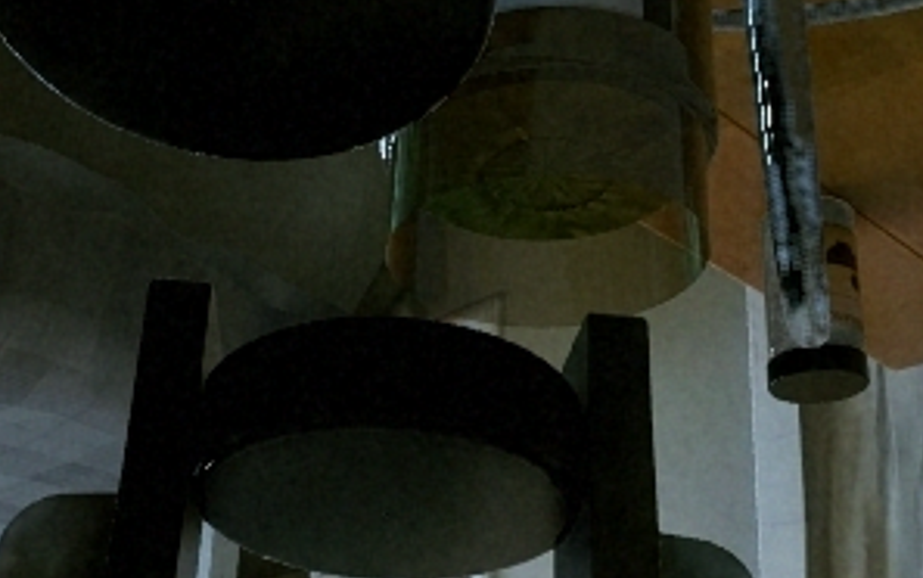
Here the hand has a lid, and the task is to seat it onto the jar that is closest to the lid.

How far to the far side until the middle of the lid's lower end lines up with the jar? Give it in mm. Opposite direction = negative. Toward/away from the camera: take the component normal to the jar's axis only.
1

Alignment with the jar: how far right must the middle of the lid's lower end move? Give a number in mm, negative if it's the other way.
18

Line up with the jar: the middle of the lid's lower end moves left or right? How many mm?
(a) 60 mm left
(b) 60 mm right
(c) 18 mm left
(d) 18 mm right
d

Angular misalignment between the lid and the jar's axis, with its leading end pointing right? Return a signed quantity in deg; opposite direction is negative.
-0.3

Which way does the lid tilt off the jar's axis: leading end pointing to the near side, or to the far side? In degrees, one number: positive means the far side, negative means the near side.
8.4
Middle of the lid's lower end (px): [391, 418]
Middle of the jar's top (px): [545, 171]
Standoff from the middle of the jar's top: 35 mm
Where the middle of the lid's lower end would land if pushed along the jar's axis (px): [403, 164]
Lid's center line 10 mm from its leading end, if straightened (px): [387, 499]
